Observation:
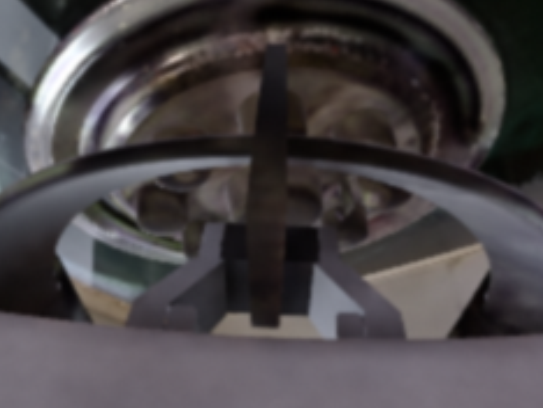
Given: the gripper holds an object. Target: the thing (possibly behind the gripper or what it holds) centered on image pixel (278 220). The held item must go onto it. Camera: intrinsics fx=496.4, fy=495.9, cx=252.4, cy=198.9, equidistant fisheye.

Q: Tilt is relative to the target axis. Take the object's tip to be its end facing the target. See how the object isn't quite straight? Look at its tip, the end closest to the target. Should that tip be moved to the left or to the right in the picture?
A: Left
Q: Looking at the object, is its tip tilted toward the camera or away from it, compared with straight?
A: away
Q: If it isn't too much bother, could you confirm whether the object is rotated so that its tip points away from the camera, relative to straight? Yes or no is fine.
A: Yes
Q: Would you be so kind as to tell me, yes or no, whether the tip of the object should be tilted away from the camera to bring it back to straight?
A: No
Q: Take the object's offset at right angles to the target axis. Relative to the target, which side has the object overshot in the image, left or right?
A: Left
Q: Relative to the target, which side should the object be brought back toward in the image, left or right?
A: Right
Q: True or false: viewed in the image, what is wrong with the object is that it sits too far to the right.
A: False
